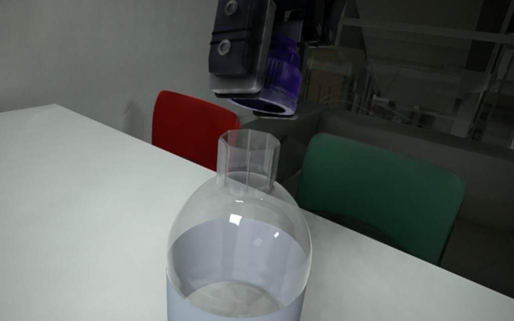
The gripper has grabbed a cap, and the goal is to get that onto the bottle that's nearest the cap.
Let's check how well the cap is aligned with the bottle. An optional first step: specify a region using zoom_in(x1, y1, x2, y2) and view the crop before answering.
zoom_in(200, 40, 350, 190)
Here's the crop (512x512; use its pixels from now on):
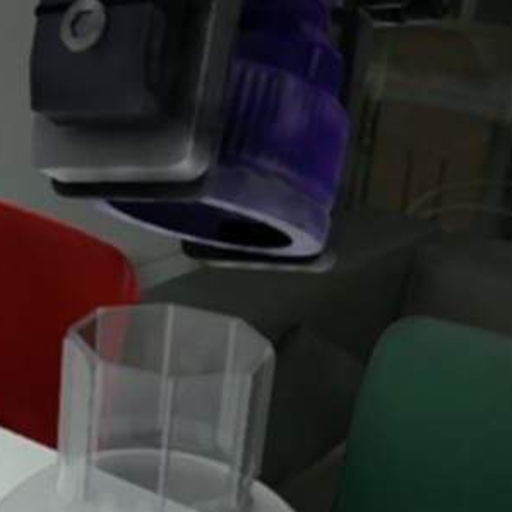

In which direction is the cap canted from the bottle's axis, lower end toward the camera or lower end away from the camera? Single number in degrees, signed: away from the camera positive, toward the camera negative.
-26

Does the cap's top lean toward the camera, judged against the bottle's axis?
no

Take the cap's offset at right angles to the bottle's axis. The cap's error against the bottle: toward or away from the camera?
Away

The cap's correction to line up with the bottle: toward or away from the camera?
Toward

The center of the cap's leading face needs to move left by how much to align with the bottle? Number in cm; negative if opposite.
+0.19

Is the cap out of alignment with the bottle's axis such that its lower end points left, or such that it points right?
left

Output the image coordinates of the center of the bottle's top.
(172, 338)

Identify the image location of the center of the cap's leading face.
(198, 222)

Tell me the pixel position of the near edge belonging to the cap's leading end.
(211, 197)

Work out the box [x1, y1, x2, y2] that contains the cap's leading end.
[74, 181, 323, 257]

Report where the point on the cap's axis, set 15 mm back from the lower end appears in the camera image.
(225, 108)

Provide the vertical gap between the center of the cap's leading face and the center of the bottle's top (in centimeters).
1.37

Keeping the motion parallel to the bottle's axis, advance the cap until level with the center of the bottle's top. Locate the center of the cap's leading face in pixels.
(188, 323)

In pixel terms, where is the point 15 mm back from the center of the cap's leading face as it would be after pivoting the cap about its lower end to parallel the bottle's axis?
(210, 102)
